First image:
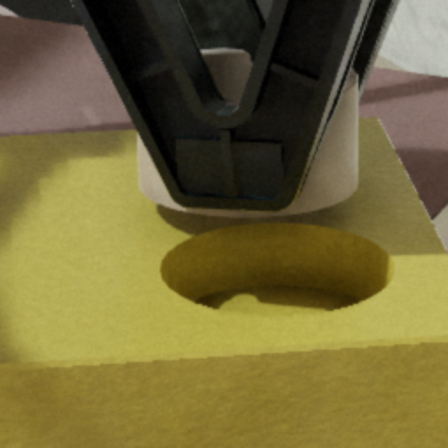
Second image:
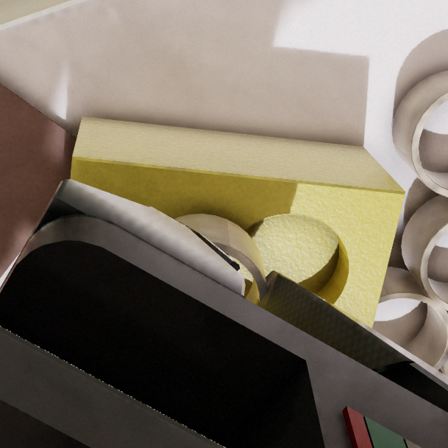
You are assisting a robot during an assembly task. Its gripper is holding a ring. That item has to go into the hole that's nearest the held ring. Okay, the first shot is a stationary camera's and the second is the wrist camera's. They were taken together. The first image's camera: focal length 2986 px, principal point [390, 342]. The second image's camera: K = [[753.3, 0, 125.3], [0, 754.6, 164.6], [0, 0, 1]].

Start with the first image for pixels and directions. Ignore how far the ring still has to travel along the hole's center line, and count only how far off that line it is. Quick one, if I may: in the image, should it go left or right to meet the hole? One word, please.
right
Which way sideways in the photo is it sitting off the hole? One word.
left
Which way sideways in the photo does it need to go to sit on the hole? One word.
right
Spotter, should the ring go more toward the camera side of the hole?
Yes
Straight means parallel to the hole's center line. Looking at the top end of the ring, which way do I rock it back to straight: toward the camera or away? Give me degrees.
Toward the camera, 4.3°
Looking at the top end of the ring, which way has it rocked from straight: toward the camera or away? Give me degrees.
Away from the camera, 4.3°
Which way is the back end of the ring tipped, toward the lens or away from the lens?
Away from the lens
